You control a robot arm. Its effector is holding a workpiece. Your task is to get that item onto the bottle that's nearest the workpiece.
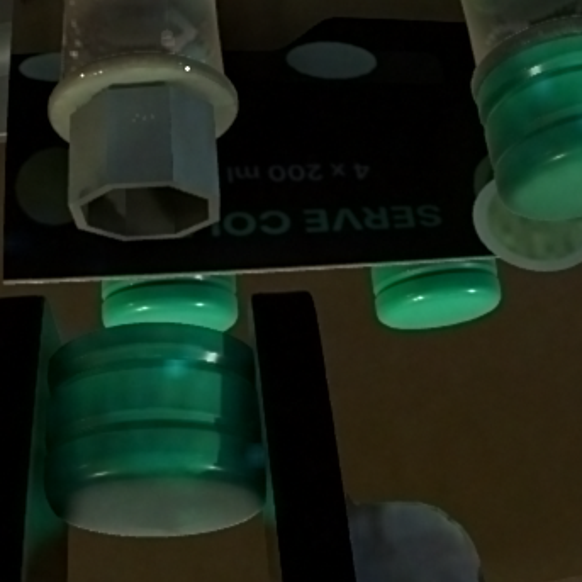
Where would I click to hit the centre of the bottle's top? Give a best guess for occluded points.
[145, 213]

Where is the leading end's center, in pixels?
[154, 373]

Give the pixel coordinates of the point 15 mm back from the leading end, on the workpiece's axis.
[155, 493]

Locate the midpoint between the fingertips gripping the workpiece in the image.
[153, 338]

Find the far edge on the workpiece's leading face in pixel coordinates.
[155, 417]

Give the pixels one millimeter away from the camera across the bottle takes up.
2.9

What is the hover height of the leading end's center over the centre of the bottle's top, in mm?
22.2 mm

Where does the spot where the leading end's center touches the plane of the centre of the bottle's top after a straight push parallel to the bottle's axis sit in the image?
[147, 201]

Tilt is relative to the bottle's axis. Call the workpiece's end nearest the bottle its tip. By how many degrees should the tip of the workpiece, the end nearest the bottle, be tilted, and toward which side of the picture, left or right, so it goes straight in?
2° to the left

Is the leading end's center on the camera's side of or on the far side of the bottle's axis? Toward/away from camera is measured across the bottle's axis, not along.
Camera's side

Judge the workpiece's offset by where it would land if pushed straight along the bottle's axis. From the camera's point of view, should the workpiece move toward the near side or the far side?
Toward the far side.

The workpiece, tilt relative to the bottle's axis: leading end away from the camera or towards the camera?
Away

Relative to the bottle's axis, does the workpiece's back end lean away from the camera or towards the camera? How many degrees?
Towards, 15°
